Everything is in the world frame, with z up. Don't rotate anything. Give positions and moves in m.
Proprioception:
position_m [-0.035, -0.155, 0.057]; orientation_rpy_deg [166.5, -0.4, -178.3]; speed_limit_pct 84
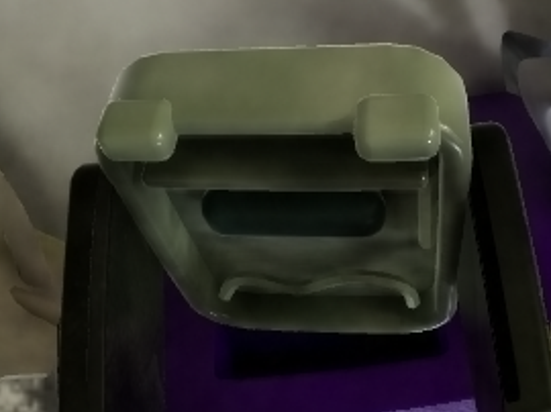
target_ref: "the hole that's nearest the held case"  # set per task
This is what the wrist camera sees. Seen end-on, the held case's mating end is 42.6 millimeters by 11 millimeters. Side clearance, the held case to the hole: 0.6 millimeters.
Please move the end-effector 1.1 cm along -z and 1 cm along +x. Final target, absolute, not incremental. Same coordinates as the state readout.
[-0.025, -0.155, 0.046]
